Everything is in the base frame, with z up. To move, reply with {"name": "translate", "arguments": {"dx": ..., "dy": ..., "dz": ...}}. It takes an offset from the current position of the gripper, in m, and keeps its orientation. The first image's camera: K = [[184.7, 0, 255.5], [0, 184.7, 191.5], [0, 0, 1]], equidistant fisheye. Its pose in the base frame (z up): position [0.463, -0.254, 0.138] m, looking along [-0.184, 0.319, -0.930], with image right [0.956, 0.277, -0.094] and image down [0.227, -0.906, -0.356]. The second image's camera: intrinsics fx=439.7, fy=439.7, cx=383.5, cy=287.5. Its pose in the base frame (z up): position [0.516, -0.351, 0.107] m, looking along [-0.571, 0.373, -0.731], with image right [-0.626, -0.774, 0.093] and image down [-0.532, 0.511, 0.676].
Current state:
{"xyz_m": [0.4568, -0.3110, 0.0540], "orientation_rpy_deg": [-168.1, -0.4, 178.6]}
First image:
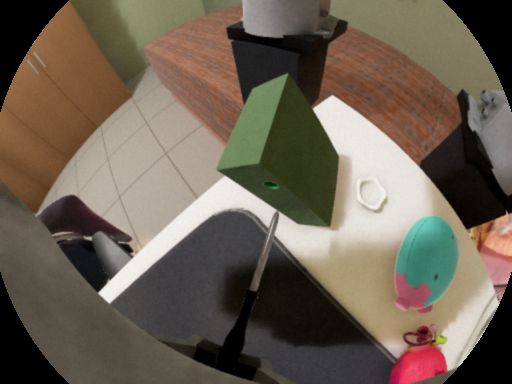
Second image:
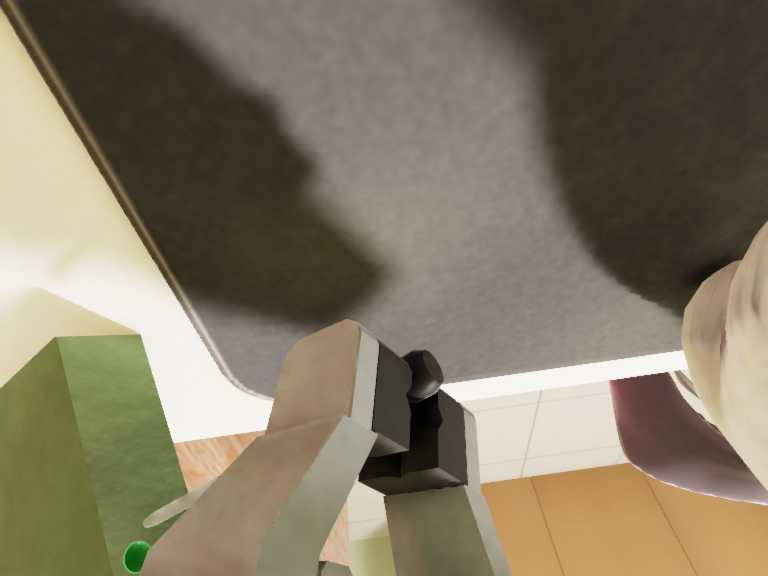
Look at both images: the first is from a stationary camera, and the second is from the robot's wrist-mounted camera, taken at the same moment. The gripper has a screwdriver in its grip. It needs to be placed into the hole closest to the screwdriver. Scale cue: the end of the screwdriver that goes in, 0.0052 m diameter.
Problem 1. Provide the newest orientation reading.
[-168.1, -0.4, 178.6]
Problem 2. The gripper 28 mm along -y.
{"name": "translate", "arguments": {"dx": 0.0000, "dy": -0.0280, "dz": 0.0000}}
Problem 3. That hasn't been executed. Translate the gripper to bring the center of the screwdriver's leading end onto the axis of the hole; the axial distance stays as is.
{"name": "translate", "arguments": {"dx": -0.0054, "dy": 0.0000, "dz": 0.0039}}
